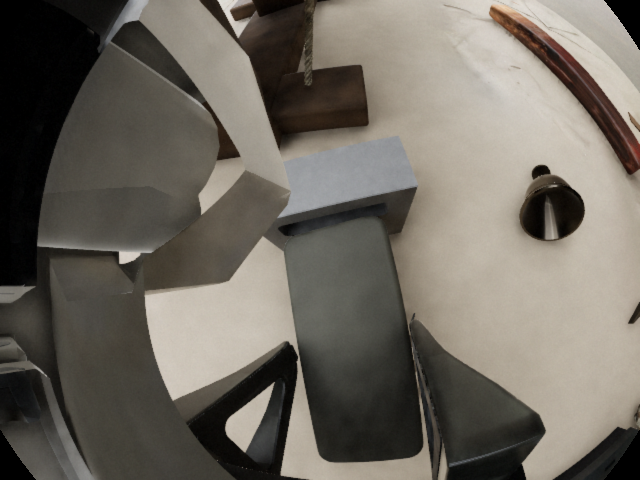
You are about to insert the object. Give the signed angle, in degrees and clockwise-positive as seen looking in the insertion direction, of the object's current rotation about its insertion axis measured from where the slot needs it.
-8°
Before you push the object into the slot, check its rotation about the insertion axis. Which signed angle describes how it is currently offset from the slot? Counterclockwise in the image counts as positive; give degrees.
+8°
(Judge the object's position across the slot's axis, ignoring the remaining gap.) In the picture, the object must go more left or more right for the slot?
More right
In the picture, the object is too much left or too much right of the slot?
Too much left
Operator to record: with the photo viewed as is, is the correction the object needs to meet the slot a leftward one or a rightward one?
Rightward
